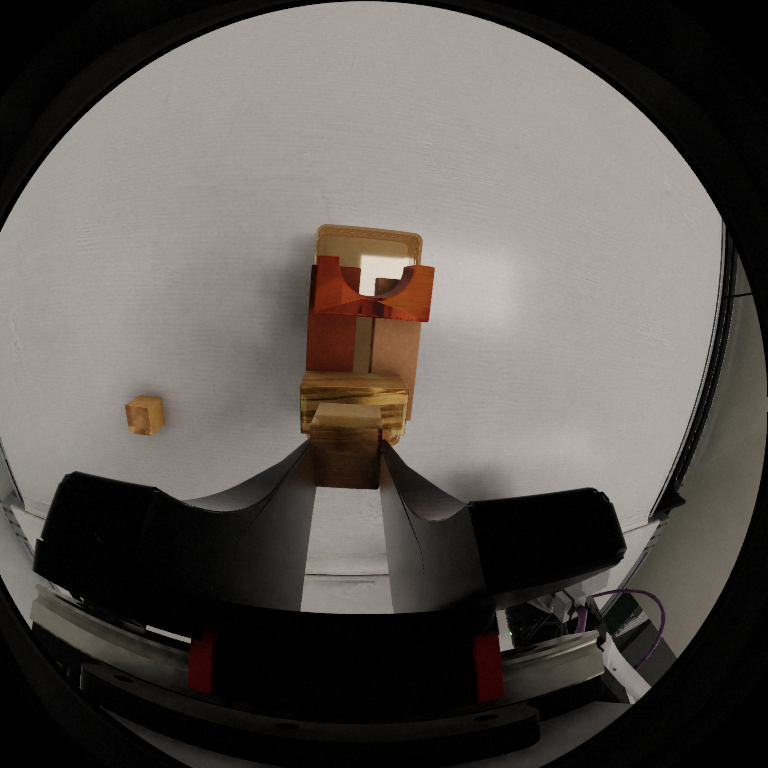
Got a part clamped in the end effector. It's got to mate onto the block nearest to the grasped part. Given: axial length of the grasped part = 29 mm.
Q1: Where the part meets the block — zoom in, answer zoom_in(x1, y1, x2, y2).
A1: zoom_in(240, 340, 440, 540)
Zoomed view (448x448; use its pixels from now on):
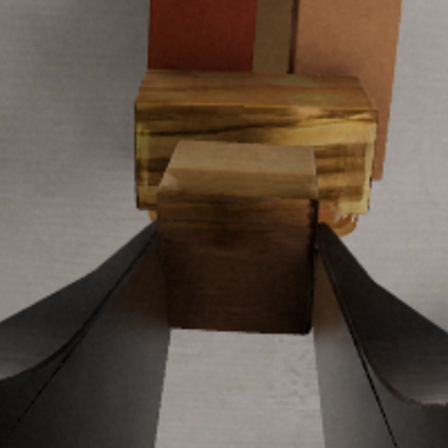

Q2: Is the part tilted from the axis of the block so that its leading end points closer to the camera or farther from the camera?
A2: Farther

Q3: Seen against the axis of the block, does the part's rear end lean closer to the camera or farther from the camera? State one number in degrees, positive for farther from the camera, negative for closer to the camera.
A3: -3.0

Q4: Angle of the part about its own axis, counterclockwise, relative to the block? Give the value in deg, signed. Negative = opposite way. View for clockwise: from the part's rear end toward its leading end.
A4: 0.3

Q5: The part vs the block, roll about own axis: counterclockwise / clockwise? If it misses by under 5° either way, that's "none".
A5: none

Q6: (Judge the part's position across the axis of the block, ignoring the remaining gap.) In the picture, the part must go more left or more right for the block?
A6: More right

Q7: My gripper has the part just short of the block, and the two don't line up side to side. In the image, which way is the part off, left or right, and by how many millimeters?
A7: Left, 3.5 mm

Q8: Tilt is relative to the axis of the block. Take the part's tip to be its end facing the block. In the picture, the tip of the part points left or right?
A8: right

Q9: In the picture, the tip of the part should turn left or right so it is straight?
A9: left
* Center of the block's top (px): (255, 161)
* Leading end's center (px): (244, 205)
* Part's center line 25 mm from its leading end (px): (237, 258)
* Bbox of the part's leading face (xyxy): [178, 138, 314, 266]
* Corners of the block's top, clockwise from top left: (133, 101), (380, 108), (369, 216), (135, 212)
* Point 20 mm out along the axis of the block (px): (259, 197)
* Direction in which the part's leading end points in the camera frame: [-0.05, -0.26, 0.96]
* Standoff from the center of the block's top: 2.13 cm
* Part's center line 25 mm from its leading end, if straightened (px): (248, 263)
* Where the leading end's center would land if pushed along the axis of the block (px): (241, 166)
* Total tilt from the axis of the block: 5.5°
